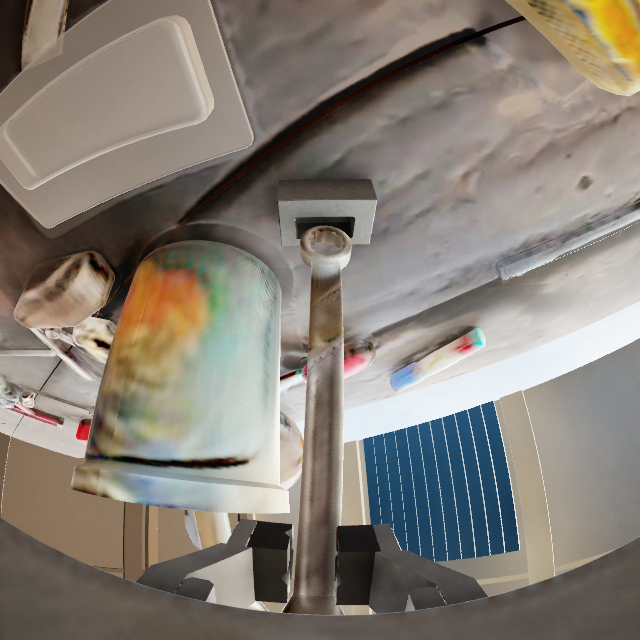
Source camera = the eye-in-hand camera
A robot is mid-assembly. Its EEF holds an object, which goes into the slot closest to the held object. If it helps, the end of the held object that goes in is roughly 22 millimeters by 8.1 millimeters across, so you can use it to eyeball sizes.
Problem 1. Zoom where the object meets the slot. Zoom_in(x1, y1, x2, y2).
zoom_in(250, 200, 450, 400)
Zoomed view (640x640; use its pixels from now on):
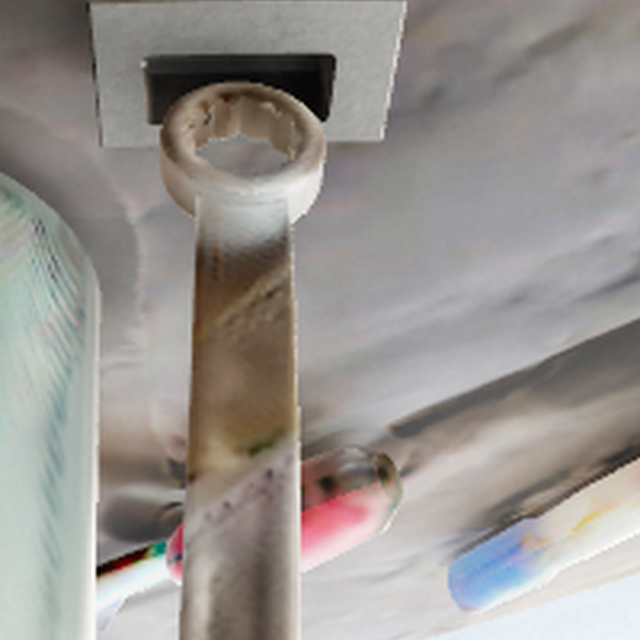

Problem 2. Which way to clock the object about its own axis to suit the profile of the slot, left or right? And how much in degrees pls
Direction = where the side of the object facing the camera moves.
1.0° left

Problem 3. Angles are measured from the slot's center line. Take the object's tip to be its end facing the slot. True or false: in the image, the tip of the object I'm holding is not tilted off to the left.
True

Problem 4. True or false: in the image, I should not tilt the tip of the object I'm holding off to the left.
False

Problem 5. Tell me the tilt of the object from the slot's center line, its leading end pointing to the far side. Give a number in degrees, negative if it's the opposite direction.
0.6
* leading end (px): (241, 100)
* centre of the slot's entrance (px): (239, 89)
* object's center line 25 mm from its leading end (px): (236, 231)
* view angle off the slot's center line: 41.2°
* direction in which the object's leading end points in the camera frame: [0.03, -0.84, 0.54]
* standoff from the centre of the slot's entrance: 3.0 mm
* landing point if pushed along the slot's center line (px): (239, 86)
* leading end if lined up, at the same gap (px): (240, 103)
